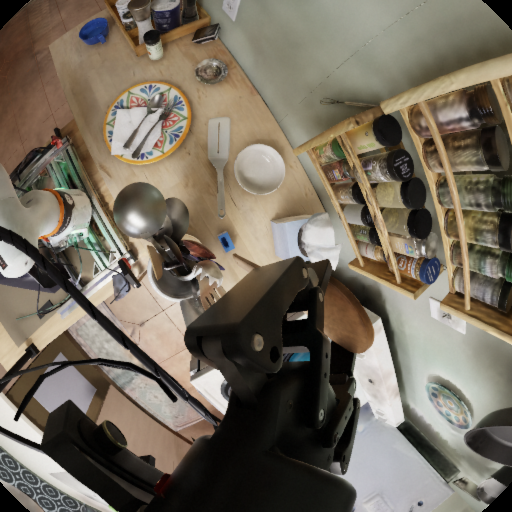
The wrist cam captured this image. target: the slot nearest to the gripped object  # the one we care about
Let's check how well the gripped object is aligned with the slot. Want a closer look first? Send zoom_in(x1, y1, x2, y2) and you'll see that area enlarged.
zoom_in(200, 210, 300, 310)
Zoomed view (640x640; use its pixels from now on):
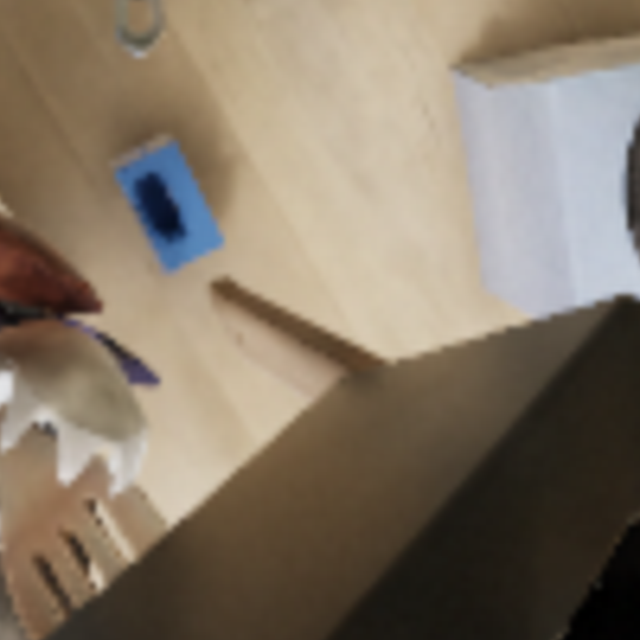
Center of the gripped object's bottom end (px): (232, 317)
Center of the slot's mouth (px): (161, 208)
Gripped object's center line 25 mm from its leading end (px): (254, 329)
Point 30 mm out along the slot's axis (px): (168, 219)
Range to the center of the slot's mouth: 65.2 cm

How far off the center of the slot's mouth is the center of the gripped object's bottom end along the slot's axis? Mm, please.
Hard to tell when looking along the axis: about 181 to 247 mm. A look from the side would help.
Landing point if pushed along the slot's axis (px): (159, 204)
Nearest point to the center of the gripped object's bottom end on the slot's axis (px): (235, 322)

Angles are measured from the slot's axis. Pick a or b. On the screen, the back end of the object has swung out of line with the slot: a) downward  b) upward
b

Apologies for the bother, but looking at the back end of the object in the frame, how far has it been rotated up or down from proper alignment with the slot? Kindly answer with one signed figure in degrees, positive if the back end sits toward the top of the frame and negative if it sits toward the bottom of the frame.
+4°

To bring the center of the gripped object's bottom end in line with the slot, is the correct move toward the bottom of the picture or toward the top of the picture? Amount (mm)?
Unclear from this view: somewhere between 8.0 mm up and 4.0 mm down. A closer look or another angle would help.

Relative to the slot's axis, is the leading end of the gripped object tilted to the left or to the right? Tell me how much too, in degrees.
6° left

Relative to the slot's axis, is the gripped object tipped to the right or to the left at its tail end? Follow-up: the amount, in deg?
6° right

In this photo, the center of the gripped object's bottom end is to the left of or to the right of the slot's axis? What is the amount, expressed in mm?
Hard to tell from this view: somewhere between 5.0 mm left and 7.0 mm right. A closer look or another angle would help.
